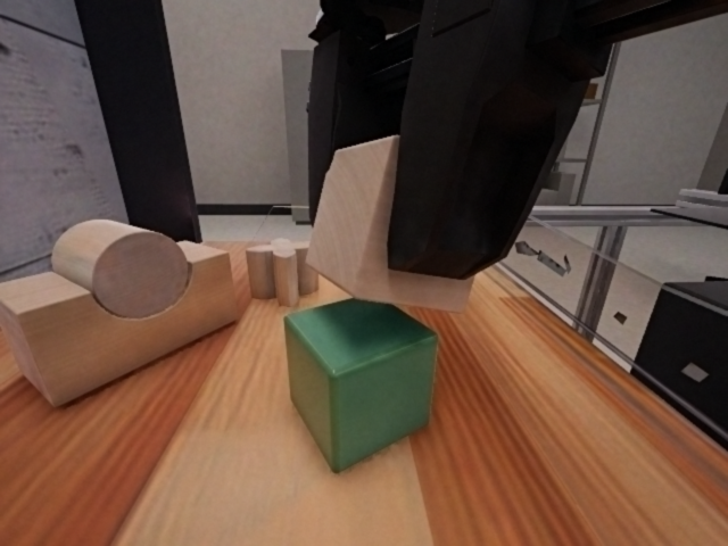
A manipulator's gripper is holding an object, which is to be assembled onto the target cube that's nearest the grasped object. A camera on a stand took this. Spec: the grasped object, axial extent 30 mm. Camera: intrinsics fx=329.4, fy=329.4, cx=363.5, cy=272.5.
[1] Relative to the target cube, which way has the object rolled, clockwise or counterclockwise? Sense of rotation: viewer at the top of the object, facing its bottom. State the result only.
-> Clockwise

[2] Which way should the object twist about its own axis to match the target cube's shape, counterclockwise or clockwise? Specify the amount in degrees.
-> Counterclockwise, 6 deg

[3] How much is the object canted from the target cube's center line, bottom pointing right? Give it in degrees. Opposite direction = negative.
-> -14

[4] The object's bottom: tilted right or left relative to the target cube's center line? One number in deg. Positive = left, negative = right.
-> 14

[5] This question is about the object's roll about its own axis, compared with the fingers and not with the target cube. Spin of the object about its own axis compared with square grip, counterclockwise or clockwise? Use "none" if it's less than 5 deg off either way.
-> Clockwise

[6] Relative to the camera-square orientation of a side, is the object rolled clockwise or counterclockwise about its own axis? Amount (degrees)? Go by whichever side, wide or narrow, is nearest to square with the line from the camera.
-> Counterclockwise, 33 deg

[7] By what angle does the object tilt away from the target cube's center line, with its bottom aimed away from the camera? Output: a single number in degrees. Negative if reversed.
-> -14

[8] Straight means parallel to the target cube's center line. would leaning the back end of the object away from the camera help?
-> no

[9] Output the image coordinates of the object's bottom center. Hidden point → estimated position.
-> (378, 288)

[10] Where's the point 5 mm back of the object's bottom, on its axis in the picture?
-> (383, 268)

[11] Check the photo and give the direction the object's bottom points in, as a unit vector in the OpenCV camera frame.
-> [-0.25, 0.96, 0.12]

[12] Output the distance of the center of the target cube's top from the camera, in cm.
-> 8.3 cm

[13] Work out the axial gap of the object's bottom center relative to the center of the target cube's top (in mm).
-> 9 mm

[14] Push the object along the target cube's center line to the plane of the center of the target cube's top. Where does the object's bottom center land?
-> (377, 320)

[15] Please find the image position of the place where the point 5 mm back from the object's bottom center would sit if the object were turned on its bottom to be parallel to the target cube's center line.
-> (378, 269)
